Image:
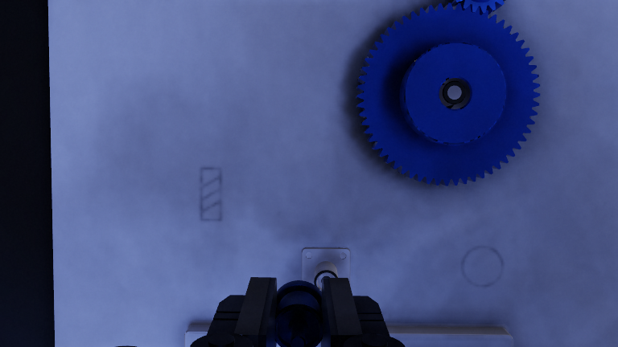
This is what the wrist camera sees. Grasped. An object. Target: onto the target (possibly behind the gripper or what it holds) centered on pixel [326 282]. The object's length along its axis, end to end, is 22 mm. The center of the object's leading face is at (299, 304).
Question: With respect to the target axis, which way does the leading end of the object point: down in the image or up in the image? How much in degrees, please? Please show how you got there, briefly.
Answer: Leading end at (299, 304)
20 mm back along its center line: (297, 338)
If it were straight, that would be at (296, 327)
The difference has a component of 11.6 px down in the image
At about 3.96 px/mm, that's 11.6 / 3.96 = 2.9 mm
Its tail end leans asin(2.9 / 20) = 8° that way, so its leading end points up in the image
So: 8 degrees up
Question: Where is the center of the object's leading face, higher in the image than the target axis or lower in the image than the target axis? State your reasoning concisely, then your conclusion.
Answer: Leading end at (299, 304), target at (326, 282)
Gap along the axis ≈ 33.6 mm
Pushed straight on, it lands at (302, 275)
Its miss has a component of 6.6 px up in the image
Scale that way ≈ 2.91 px/mm
Offset = 6.6 / 2.91 = 2.3 mm
So: higher
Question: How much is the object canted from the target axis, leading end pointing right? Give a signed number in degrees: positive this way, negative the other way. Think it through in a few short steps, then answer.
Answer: Leading end at (299, 304)
20 mm back along its center line: (297, 338)
If it were straight, that would be at (296, 327)
The difference has a component of 1.4 px right
At about 4.04 px/mm, that's 1.4 / 4.04 = 0.3 mm
Its tail end leans asin(0.3 / 20) = 1° that way, so its leading end points left
So: -1
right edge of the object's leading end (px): (325, 304)
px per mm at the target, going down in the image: 2.9
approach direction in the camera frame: [0.02, -0.06, 1.00]
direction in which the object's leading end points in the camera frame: [0.00, -0.21, 0.98]
